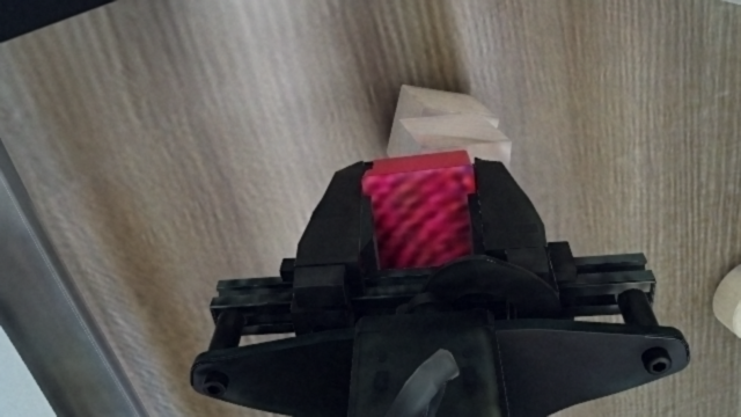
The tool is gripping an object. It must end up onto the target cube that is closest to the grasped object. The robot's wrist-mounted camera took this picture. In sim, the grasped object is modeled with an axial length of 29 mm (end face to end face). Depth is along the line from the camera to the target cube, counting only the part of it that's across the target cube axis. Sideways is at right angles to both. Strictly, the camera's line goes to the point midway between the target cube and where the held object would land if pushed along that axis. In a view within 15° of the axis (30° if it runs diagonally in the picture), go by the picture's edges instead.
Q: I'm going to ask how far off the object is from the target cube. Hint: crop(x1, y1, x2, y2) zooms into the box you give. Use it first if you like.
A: crop(190, 17, 590, 417)
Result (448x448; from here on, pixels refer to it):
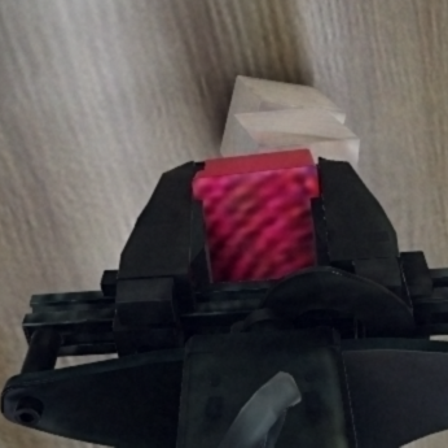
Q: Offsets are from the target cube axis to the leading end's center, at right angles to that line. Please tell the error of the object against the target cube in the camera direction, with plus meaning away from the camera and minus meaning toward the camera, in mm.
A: -12.8 mm
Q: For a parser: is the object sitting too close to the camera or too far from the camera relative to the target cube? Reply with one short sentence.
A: It is too close to the camera.
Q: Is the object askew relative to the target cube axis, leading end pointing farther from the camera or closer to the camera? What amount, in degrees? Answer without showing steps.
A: 21° farther
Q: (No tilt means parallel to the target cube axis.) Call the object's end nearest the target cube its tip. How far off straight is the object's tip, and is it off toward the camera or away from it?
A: 21°, away from the camera
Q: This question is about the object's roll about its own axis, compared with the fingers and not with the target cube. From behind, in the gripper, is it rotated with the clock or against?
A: against
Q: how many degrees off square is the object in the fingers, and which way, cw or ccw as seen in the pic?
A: 2° ccw
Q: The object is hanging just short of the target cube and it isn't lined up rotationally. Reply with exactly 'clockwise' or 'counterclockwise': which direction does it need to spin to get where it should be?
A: clockwise
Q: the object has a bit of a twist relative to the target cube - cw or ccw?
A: ccw
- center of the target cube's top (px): x=308, y=190
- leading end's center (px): x=261, y=207
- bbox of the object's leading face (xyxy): [202, 147, 320, 263]
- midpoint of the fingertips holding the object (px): x=259, y=199
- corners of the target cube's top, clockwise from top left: x=259, y=147, x=361, y=137, x=353, y=230, x=257, y=241
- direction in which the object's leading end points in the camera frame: [0.09, -0.23, 0.97]
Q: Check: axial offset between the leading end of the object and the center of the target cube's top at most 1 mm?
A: no
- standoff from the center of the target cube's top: 13.0 mm
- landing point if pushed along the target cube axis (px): x=248, y=187
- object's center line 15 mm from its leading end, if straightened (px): x=279, y=232
